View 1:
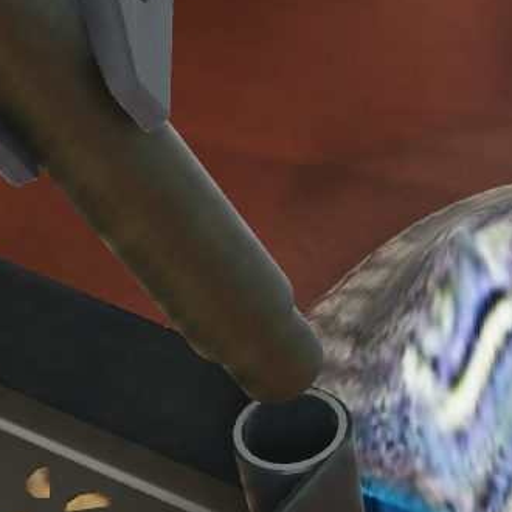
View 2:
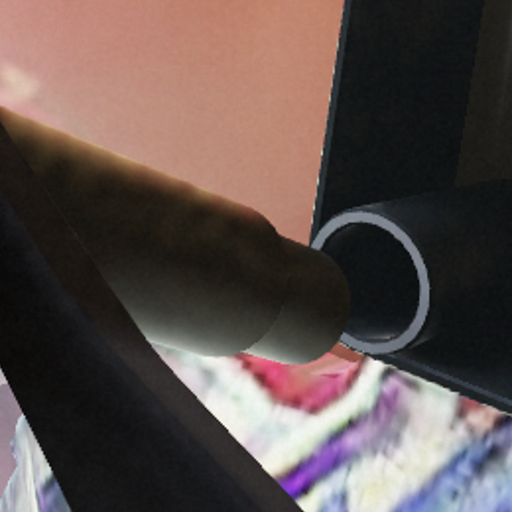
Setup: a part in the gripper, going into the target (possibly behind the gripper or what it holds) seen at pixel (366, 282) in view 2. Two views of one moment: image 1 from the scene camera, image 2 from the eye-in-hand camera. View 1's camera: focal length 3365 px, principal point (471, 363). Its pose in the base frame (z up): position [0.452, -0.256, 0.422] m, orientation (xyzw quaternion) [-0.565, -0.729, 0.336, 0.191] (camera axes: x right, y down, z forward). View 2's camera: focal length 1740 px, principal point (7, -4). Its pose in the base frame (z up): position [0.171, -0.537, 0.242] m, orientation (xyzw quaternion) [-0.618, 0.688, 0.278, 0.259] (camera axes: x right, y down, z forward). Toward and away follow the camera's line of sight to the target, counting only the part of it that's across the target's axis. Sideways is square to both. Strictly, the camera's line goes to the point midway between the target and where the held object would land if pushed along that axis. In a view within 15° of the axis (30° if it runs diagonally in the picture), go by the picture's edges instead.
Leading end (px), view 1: (281, 364)
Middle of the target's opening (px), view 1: (290, 428)
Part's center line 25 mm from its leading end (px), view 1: (219, 287)
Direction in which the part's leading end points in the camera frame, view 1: [0.30, 0.43, 0.85]
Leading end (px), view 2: (299, 306)
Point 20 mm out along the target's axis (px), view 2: (268, 314)
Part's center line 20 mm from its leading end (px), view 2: (207, 274)
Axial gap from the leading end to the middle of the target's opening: 13.4 mm
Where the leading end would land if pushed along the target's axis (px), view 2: (364, 285)
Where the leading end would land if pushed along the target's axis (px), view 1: (293, 427)

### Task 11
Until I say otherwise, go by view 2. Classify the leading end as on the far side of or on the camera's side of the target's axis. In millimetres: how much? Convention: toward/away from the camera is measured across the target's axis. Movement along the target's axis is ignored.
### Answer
0.5 mm to the far side

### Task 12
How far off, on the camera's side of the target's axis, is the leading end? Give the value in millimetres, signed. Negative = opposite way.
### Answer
-0.5

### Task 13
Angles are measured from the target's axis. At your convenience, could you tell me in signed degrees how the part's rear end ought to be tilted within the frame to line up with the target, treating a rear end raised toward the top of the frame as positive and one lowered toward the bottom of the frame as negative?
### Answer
-18°

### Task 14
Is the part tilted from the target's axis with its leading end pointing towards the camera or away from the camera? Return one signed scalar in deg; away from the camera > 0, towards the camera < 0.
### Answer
12
